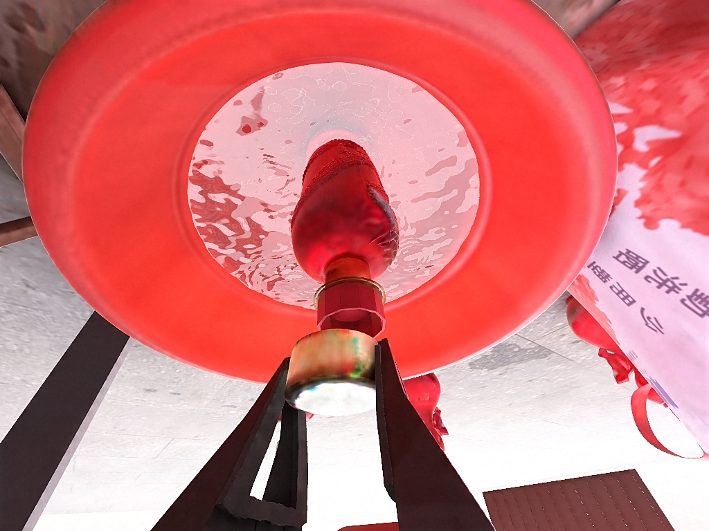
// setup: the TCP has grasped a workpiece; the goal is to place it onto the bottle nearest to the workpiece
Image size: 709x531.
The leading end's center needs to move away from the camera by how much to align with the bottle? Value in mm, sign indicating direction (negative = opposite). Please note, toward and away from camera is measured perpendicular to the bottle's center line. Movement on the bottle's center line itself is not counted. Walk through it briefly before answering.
Leading end at (336, 353), bottle at (351, 327)
Gap along the axis ≈ 18.5 mm
Pushed straight on, it lands at (335, 322)
Its miss has a component of 6.6 px closer to the camera
Scale that way ≈ 0.94 px/mm
Offset = 6.6 / 0.94 = 7.0 mm
Final answer: 7.0
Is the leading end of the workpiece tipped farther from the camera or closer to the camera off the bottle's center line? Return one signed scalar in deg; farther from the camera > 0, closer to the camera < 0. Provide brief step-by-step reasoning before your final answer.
If it were straight, the workpiece would be seen about 64° from end-on
It's seen about 61° from end-on
Its tail end leans 64 - 61 = 3° closer to the camera, so its leading end points farther from the camera
Final answer: 3
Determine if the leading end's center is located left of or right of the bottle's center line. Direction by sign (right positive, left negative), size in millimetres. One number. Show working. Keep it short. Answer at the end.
Leading end at (336, 353), bottle at (351, 327)
Gap along the axis ≈ 18.5 mm
Pushed straight on, it lands at (335, 322)
Its miss has a component of 15.4 px left
Scale that way ≈ 1.75 px/mm
Offset = 15.4 / 1.75 = 8.8 mm
Final answer: -8.8
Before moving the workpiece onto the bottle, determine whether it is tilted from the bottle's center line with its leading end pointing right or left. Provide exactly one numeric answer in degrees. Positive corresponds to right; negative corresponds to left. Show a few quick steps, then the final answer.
Leading end at (336, 353)
20 mm back along its center line: (336, 393)
If it were straight, that would be at (338, 393)
The difference has a component of 1.3 px left
At about 2.18 px/mm, that's 1.3 / 2.18 = 0.6 mm
Its tail end leans asin(0.6 / 20) = 2° that way, so its leading end points right
Final answer: 2
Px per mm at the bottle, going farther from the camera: 0.9
